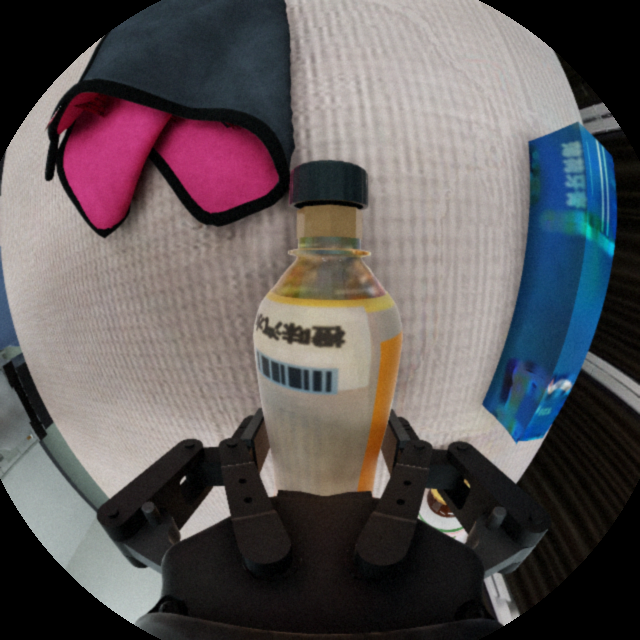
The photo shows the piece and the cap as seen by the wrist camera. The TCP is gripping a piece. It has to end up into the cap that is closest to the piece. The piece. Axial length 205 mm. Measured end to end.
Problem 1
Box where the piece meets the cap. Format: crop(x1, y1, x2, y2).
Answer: crop(160, 110, 450, 400)
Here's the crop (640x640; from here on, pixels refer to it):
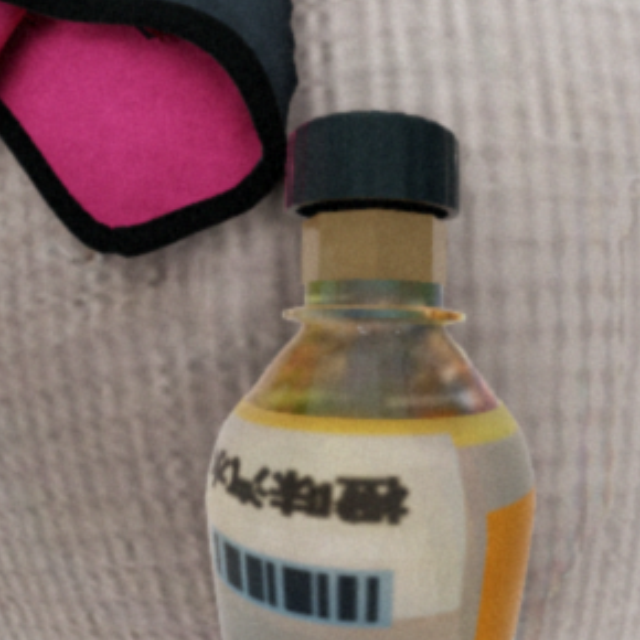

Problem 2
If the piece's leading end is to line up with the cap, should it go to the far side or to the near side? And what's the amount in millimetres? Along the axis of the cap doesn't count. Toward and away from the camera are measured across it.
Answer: Unclear from this view: probably between 7 mm to the near side and 5 mm to the far side. I'd look again from closer, or from another side.

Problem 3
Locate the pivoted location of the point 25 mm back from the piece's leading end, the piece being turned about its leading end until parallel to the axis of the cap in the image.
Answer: [372, 357]

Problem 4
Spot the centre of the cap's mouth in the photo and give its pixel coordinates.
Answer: [372, 212]

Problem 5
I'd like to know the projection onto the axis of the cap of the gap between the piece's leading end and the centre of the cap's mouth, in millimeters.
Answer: 2

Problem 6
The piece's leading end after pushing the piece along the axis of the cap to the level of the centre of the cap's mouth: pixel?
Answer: [374, 212]

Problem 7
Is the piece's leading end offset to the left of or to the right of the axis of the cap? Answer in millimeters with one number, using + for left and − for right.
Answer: 0

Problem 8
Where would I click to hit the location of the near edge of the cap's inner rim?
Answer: [372, 199]

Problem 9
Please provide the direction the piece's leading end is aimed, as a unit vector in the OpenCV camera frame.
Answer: [0.01, -0.96, -0.26]

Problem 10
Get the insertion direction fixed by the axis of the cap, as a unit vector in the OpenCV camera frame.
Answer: [0.01, -0.95, -0.30]

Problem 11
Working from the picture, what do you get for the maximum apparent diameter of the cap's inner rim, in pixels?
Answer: 153

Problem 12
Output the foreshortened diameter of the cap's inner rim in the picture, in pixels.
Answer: 23

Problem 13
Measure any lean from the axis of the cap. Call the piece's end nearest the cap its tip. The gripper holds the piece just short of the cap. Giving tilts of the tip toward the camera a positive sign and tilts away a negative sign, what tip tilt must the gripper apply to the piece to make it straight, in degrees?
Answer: +2°

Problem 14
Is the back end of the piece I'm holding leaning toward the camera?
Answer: Yes.
